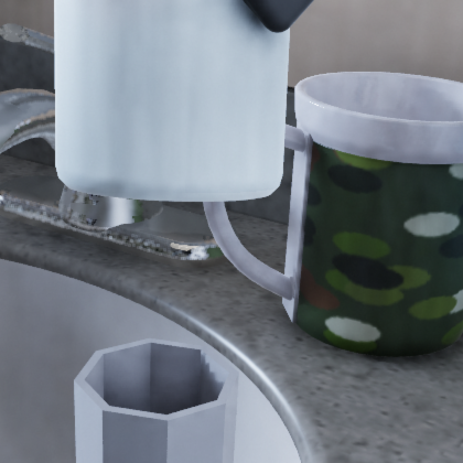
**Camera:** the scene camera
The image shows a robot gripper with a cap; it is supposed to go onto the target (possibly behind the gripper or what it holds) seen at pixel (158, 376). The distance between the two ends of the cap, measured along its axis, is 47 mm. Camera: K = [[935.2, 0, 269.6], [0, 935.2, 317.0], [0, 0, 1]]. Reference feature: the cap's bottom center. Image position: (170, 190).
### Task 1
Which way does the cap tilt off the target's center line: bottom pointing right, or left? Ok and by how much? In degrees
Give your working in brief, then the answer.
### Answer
Bottom at (170, 190)
20 mm back along its center line: (173, 35)
If it were straight, that would be at (173, 37)
The difference has a component of 0.1 px left
At about 7.92 px/mm, that's 0.1 / 7.92 = 0.0 mm
Its top leans asin(0.0 / 20) = 0° that way
Answer: 0°
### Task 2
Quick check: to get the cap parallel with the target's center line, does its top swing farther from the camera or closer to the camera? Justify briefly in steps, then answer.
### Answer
If it were straight, the cap would be seen about 71° from end-on
It's seen about 84° from end-on
Its top leans 84 - 71 = 13° farther from the camera, so its bottom points closer to the camera
Answer: Closer
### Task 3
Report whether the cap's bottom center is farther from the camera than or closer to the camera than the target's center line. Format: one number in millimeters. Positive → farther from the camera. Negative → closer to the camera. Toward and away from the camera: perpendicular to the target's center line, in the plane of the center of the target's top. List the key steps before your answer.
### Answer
Bottom at (170, 190), target at (158, 376)
Gap along the axis ≈ 30.2 mm
Pushed straight on, it lands at (165, 384)
Its miss has a component of 8.3 px closer to the camera
Scale that way ≈ 3.37 px/mm
Offset = 8.3 / 3.37 = 2.5 mm
Answer: -2.5
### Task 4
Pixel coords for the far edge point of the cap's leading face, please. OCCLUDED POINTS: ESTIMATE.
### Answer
(170, 180)
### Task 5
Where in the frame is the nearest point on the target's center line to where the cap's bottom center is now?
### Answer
(161, 184)
